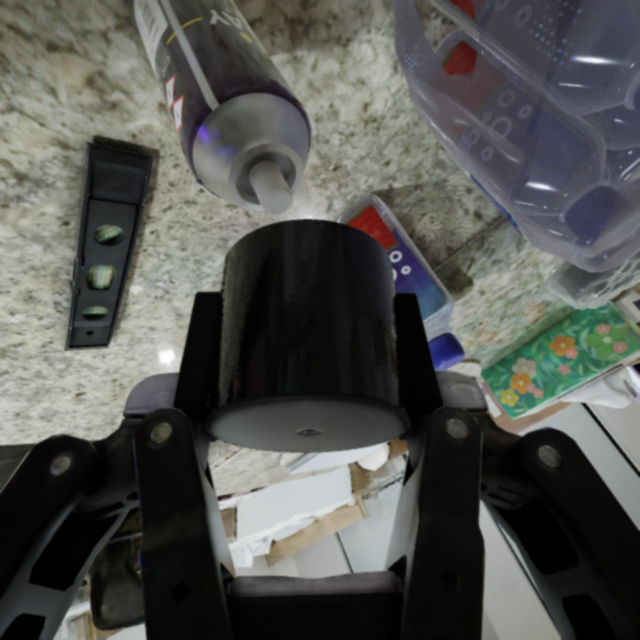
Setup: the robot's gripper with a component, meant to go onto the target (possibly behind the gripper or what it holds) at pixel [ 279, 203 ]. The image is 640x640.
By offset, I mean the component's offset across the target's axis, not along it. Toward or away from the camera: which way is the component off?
Toward the camera
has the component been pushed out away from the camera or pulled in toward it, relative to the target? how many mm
pulled in toward the camera, 4 mm
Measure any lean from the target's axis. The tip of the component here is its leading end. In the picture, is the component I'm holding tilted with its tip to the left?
No
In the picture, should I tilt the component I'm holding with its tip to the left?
Yes
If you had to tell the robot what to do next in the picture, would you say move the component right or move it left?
I'd say move it right.
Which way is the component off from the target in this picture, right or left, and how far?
Left, 3 mm
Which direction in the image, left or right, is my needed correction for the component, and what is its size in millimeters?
Right, 3 mm
